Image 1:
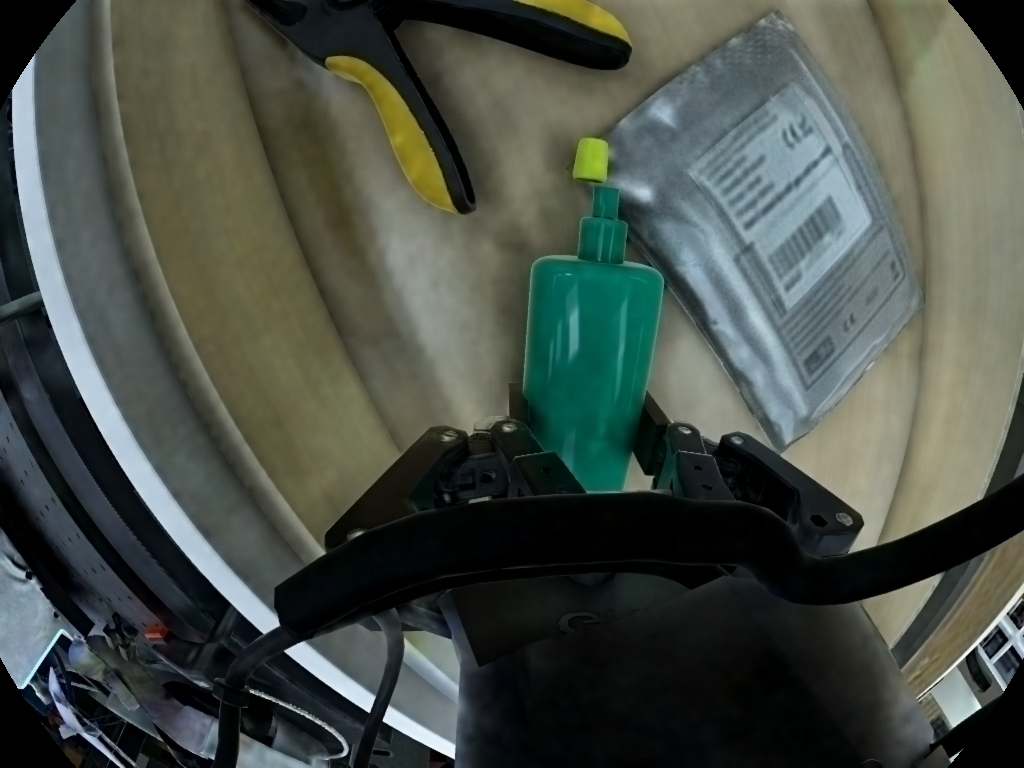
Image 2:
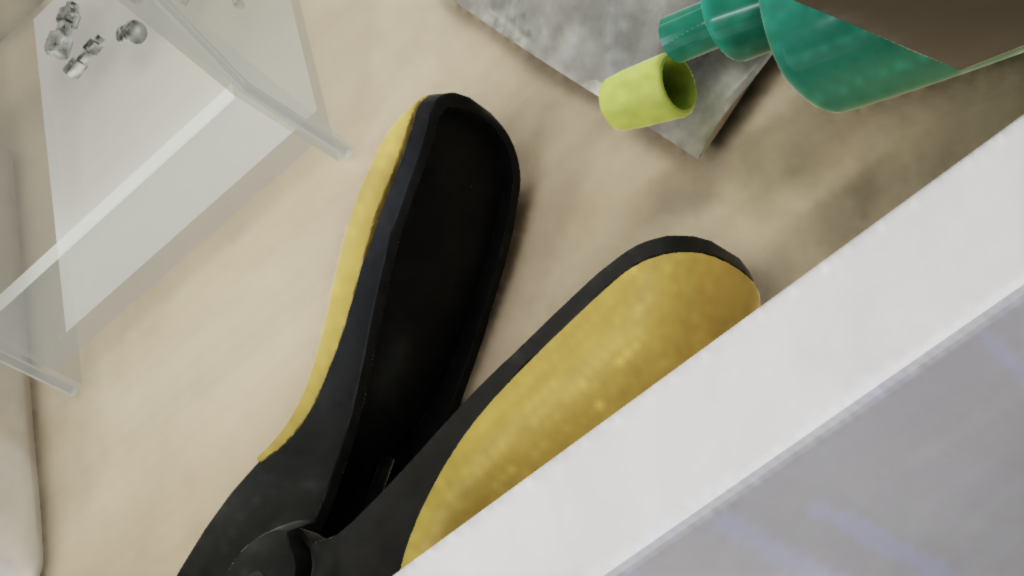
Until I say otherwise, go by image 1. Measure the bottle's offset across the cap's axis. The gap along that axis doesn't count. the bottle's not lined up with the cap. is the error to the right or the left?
to the right
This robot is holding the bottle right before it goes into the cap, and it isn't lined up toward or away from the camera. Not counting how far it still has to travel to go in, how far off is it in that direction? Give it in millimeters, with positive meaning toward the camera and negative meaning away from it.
+4.4 mm
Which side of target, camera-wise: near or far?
Near.
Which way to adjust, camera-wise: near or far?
Far.
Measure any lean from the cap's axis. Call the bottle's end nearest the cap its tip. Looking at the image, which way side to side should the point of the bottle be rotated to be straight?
Right
